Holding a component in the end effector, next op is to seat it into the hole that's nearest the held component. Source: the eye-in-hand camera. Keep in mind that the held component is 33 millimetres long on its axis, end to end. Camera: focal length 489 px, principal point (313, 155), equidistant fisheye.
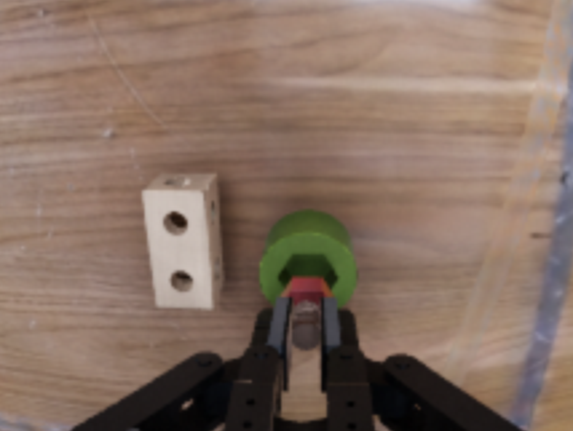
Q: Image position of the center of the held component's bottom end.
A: (307, 298)
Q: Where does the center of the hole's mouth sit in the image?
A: (308, 278)
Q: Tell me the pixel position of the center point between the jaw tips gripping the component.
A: (306, 325)
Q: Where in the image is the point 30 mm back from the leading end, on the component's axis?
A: (305, 336)
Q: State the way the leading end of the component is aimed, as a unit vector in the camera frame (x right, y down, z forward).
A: [0.01, -0.25, 0.97]
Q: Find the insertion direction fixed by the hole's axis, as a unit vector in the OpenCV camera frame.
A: [0.00, -0.24, 0.97]
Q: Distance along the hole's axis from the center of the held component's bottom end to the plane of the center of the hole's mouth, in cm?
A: Unclear from this far: roughly 0.10 to 2.50 cm. A closer look would settle it.
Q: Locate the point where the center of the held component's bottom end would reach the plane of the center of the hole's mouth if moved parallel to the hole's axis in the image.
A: (307, 289)
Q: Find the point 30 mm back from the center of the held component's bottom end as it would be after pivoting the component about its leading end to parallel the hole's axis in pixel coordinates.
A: (306, 335)
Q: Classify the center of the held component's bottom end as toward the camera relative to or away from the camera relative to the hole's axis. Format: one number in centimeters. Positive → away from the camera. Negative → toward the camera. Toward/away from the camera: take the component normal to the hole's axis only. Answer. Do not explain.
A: 0.63
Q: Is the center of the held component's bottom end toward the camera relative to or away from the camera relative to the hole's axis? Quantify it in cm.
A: Away, 0.63 cm
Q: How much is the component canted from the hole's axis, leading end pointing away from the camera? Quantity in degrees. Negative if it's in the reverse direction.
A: 0
